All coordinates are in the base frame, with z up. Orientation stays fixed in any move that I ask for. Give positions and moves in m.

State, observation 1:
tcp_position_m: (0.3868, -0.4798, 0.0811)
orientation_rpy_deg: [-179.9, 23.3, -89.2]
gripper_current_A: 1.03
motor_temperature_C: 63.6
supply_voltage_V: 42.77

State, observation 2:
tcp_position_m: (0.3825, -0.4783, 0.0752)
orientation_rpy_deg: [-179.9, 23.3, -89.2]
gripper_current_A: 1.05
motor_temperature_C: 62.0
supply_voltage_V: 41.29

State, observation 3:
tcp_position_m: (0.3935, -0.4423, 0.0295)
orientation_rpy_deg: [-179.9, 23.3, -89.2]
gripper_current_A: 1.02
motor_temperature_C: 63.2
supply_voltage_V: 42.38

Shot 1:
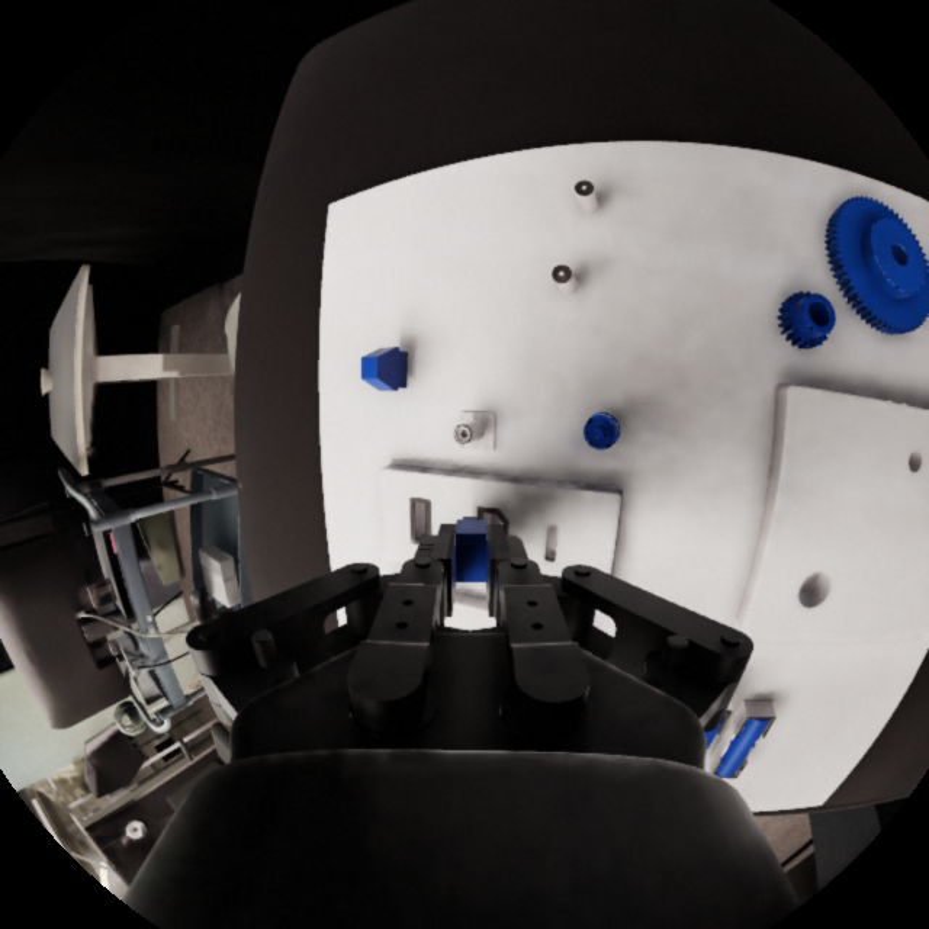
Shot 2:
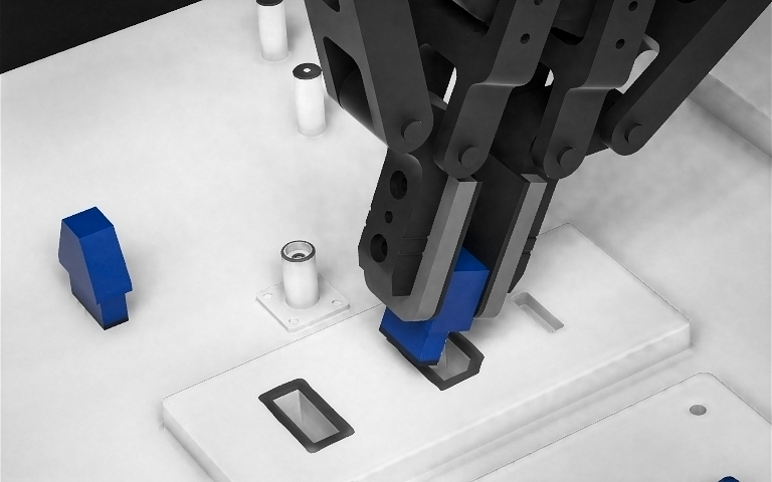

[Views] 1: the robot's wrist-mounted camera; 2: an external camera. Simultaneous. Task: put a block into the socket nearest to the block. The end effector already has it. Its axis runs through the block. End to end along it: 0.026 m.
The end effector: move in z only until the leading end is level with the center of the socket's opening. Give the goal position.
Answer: (0.3935, -0.4423, 0.0243)

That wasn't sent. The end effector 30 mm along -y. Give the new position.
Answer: (0.3935, -0.4723, 0.0295)
